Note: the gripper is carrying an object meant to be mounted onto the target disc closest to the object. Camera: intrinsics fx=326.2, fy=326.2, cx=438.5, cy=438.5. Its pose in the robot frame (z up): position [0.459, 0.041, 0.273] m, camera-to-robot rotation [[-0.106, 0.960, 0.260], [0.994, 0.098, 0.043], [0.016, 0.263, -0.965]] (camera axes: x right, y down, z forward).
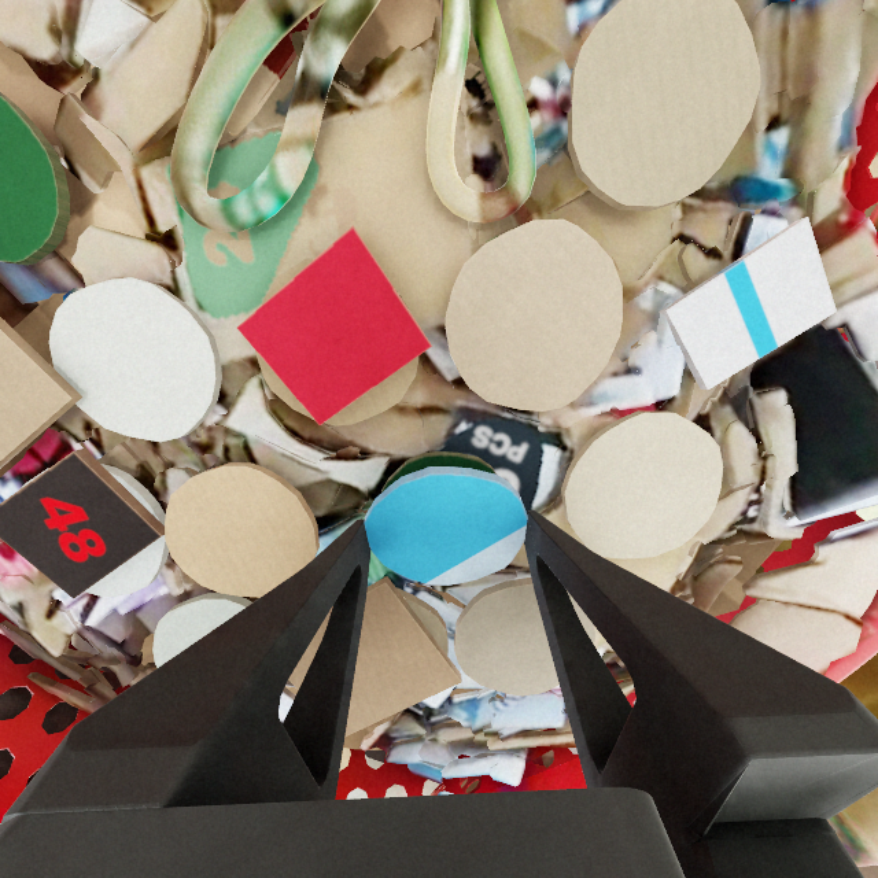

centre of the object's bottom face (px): [446, 527]
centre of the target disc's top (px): [445, 518]
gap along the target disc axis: 8.1 mm
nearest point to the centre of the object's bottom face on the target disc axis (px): [446, 529]
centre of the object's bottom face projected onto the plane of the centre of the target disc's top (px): [445, 516]
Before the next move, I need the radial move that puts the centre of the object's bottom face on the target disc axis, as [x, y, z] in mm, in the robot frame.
[0.8, 0.0, 0.0]
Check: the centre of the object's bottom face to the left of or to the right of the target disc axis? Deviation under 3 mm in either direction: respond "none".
none
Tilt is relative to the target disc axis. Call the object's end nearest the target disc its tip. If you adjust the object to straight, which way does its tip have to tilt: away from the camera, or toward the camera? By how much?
Away from the camera, 16 degrees
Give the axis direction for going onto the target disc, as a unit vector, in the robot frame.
[0.00, 0.00, -1.00]
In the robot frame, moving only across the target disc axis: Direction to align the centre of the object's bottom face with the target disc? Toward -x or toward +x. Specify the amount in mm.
0.8 mm +x
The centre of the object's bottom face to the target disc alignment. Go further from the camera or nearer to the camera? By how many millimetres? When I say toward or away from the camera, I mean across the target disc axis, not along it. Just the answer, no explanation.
0.7 mm further
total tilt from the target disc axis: 16°
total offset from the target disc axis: 0.8 mm
